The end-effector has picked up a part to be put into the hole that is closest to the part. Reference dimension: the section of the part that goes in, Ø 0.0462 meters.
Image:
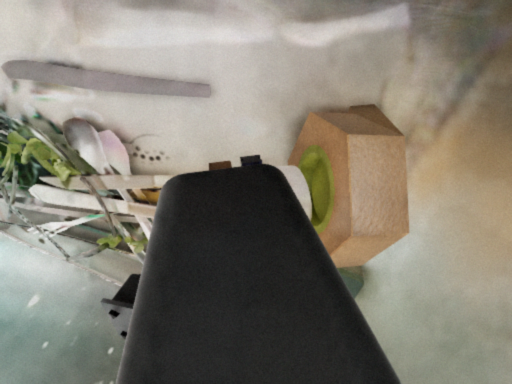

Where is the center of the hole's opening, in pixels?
[312, 189]
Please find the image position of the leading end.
[298, 196]
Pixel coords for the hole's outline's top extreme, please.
[311, 153]
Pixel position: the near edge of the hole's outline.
[330, 188]
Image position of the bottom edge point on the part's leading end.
[304, 227]
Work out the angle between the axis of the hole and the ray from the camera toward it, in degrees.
65
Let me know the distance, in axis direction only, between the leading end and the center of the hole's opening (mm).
9.1
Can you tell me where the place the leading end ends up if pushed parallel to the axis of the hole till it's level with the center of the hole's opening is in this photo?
[310, 196]
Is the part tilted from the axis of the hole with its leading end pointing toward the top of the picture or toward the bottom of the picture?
up
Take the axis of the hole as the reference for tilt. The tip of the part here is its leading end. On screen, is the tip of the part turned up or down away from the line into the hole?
up
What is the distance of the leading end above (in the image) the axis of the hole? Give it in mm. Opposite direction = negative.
-4.5
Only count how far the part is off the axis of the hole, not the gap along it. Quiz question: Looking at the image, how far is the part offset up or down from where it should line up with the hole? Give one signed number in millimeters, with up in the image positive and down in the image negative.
-4.5 mm
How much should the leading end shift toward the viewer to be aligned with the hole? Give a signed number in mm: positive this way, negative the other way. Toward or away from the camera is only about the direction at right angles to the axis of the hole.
2.3
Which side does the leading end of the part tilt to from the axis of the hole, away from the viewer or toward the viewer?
toward
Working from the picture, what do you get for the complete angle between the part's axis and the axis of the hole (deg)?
10
